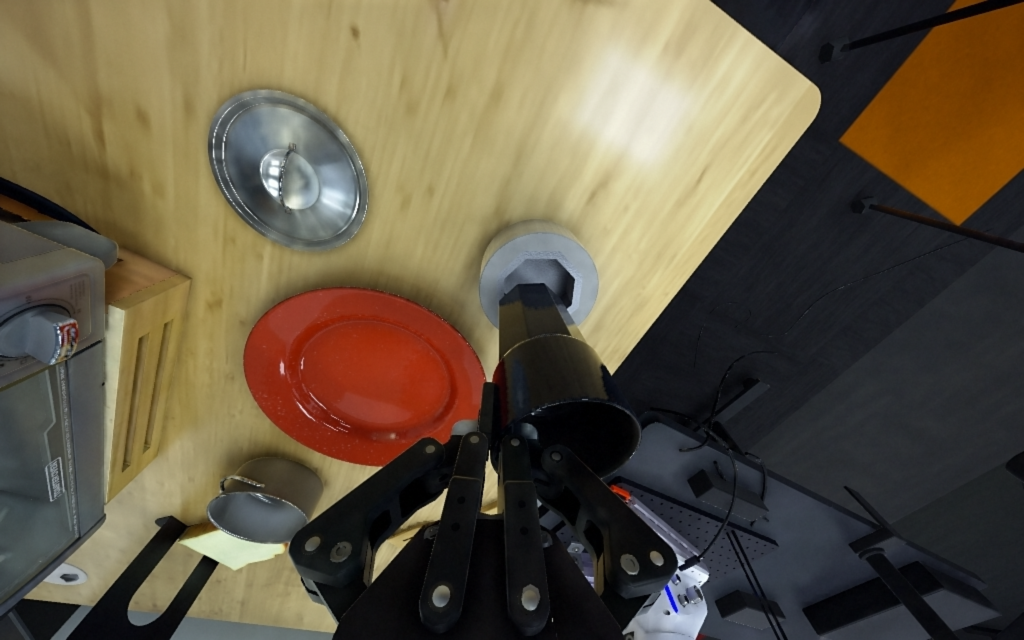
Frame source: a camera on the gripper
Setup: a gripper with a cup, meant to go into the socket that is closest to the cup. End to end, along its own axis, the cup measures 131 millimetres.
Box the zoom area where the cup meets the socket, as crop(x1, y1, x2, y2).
crop(400, 210, 680, 490)
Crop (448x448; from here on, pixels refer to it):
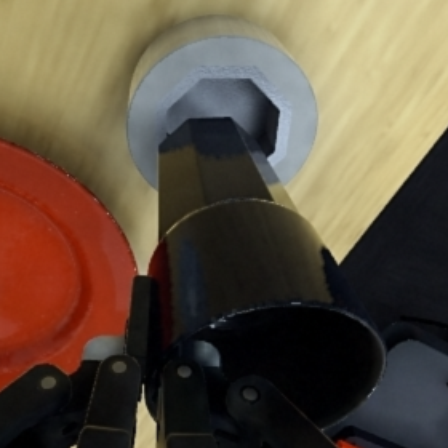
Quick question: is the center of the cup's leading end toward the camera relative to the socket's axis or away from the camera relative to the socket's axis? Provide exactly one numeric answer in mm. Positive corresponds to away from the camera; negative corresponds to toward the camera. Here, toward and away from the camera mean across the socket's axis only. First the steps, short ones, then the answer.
Leading end at (206, 159), socket at (222, 131)
Gap along the axis ≈ 16.7 mm
Pushed straight in, it lands at (204, 145)
Its miss has a component of 9.6 px away from the camera
Scale that way ≈ 1.64 px/mm
Offset = 9.6 / 1.64 = 5.9 mm
Answer: +5.9
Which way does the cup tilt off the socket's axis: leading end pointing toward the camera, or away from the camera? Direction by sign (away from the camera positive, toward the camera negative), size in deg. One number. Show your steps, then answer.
If it were straight, the cup would be seen about 29° from end-on
It's seen about 34° from end-on
Its rear end leans 34 - 29 = 5° away from the camera, so its leading end points toward the camera
Answer: -5
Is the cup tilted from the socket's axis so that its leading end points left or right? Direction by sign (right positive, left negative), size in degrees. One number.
-2
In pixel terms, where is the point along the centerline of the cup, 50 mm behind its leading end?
(223, 221)
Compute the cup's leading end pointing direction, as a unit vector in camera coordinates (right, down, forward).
[-0.10, -0.57, 0.82]
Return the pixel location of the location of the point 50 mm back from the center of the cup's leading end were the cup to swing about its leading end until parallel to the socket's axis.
(216, 213)
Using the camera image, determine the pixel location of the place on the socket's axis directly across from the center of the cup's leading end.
(226, 145)
